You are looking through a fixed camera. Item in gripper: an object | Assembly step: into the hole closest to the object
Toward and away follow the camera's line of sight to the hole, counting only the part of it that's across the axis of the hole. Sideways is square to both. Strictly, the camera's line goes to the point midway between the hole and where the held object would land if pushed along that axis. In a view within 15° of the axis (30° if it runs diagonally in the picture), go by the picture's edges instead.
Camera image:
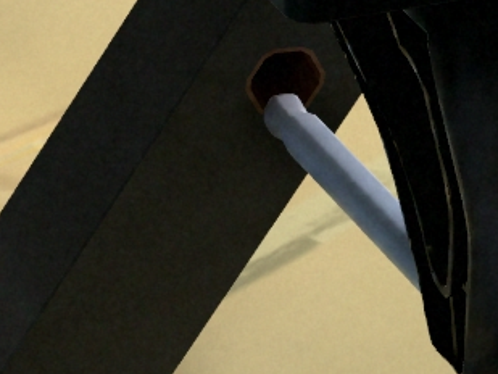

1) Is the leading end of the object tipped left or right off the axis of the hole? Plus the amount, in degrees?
9° left
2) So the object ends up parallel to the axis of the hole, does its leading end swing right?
yes
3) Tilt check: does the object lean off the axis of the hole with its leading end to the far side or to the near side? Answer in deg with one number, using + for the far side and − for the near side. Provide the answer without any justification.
7
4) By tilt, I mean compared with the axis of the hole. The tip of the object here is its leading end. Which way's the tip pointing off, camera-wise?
Away from the camera.
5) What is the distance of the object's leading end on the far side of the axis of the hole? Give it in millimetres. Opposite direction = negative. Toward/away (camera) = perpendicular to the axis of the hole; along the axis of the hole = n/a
2
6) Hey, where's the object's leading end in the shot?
(278, 108)
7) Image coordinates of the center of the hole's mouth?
(285, 81)
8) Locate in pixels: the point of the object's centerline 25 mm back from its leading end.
(337, 169)
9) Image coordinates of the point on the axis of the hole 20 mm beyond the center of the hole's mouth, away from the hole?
(321, 149)
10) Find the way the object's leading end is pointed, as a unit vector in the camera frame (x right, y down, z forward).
[-0.39, -0.40, 0.83]
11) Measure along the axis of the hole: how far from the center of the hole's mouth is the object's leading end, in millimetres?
2 mm
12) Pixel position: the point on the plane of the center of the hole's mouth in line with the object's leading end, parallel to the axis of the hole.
(273, 100)
